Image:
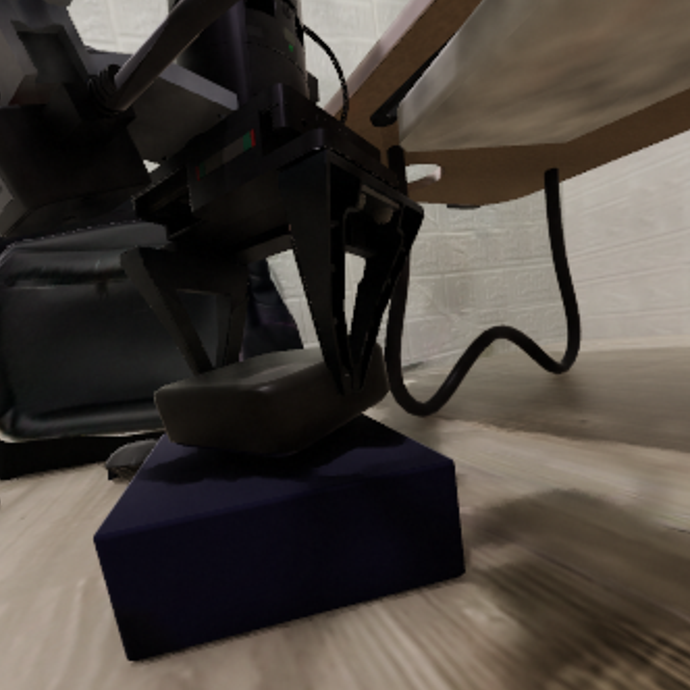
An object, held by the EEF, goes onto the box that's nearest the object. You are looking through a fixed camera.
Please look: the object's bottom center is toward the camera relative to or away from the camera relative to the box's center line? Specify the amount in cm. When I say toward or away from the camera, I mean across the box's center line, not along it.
Can't tell exactly from this view: somewhere between 2.80 cm toward and 0.90 cm toward. I'd look again from closer, or from another side.

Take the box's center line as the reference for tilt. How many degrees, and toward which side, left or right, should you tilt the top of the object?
4 degrees, right

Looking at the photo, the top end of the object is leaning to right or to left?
left

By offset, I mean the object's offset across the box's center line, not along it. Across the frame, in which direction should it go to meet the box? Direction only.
left

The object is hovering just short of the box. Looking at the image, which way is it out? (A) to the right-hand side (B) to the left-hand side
A

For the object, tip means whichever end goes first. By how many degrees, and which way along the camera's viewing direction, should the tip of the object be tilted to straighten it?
4° toward the camera
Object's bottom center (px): (282, 420)
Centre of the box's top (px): (261, 442)
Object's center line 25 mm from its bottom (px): (270, 371)
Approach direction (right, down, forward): [0.15, 0.97, 0.18]
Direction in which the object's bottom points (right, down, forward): [0.20, 0.94, 0.26]
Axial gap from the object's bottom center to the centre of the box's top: 1.15 cm
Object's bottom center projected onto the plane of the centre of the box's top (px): (286, 443)
